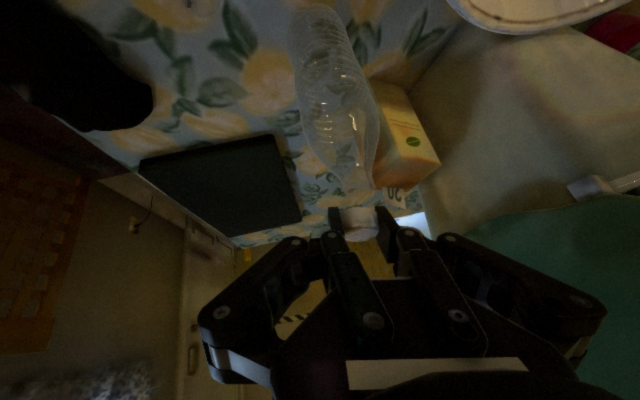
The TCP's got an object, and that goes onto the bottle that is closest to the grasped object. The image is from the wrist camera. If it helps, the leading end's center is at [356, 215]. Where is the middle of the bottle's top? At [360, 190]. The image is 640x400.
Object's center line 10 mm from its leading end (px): [357, 229]
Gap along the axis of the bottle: 18.3 mm
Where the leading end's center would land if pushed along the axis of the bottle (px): [350, 192]
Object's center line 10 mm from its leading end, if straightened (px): [360, 229]

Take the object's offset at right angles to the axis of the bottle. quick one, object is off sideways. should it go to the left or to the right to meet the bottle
to the right

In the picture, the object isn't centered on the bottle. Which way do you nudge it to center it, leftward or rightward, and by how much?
Rightward, 7.4 mm

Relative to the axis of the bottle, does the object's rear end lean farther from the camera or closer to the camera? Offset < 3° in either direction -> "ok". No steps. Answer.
Closer

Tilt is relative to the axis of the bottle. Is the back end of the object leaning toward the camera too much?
Yes

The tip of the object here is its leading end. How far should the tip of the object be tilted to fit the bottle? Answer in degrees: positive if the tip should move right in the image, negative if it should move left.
-7.7°

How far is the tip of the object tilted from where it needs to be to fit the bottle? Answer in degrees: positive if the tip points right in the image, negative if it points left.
+7.7°
